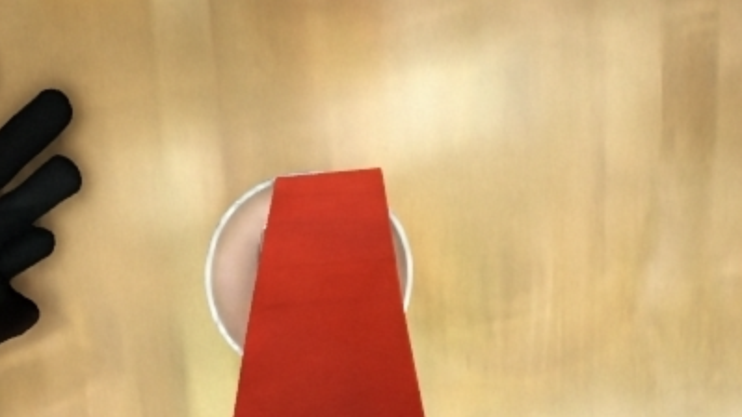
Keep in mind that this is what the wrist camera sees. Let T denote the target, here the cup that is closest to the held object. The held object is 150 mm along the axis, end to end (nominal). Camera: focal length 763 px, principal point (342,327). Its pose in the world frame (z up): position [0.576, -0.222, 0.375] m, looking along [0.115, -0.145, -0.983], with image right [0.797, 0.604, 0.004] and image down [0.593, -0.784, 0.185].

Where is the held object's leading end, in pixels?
(333,219)

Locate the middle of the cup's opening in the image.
(309,279)

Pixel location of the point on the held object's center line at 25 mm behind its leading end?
(333,249)

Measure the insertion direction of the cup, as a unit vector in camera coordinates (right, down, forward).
[0.00, -0.19, 0.98]

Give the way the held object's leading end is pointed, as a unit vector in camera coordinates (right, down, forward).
[-0.02, -0.51, 0.86]

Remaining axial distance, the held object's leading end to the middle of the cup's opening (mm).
Can't tell exactly when looking along the axis: about 0 to 18 mm. A look from the side would help.

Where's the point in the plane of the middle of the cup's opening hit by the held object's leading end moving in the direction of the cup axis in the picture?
(333,218)

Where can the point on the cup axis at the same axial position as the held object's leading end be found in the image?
(308,282)

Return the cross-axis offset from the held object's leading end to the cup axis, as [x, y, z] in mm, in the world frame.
[6.4, -23.6, 0.0]

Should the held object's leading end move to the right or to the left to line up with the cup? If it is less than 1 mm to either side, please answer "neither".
left

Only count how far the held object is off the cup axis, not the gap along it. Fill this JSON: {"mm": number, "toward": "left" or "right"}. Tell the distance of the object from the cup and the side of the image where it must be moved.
{"mm": 9.2, "toward": "left"}

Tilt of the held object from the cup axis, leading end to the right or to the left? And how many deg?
0.7° left

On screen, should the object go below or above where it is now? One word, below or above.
below

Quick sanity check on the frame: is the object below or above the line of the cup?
Above

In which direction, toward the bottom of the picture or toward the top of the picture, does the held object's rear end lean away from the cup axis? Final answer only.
down

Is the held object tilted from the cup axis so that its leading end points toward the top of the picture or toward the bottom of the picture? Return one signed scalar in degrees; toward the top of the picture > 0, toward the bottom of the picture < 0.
+20.0
